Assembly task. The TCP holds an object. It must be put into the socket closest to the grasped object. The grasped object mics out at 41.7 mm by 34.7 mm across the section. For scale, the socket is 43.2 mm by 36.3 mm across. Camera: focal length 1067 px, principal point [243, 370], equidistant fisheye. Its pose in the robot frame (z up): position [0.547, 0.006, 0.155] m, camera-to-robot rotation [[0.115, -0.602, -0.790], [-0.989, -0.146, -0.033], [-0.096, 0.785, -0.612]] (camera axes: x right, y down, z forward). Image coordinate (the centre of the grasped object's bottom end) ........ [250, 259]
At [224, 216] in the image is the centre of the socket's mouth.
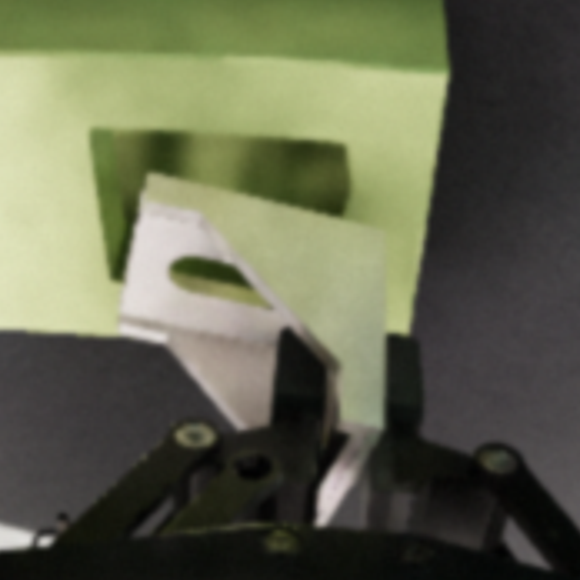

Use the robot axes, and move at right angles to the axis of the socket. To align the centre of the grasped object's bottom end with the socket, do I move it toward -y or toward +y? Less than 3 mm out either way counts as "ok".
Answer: +y
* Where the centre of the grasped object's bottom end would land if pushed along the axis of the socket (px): [251, 248]
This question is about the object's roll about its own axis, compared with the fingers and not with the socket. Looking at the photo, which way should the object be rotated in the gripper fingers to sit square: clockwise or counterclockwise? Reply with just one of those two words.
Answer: counterclockwise
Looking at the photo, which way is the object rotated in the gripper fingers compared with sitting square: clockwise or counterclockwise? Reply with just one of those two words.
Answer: clockwise
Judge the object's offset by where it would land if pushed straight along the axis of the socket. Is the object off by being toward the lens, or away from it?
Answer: Away from the lens, 7 mm.
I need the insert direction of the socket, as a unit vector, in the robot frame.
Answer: [0.00, 0.00, -1.00]
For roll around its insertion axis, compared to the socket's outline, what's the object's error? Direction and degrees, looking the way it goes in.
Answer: Clockwise 13°
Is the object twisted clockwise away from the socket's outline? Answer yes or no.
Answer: Yes
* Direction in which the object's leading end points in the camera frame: [0.10, -0.80, 0.59]
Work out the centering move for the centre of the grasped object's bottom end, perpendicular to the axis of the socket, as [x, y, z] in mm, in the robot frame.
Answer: [6.8, 5.4, 0.0]
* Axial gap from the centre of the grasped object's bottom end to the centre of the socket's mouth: 3 mm
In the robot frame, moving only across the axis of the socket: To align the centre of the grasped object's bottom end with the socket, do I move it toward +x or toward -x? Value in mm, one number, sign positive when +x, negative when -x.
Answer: 7
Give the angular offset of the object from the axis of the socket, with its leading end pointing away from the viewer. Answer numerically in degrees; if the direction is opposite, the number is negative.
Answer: -1
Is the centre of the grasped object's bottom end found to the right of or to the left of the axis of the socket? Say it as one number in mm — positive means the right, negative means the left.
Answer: 5
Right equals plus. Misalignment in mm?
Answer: 5 mm
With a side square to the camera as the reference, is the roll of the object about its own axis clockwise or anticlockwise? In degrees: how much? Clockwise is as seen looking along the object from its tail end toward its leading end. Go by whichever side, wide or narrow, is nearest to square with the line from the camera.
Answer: Clockwise, 8°
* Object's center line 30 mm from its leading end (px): [232, 402]
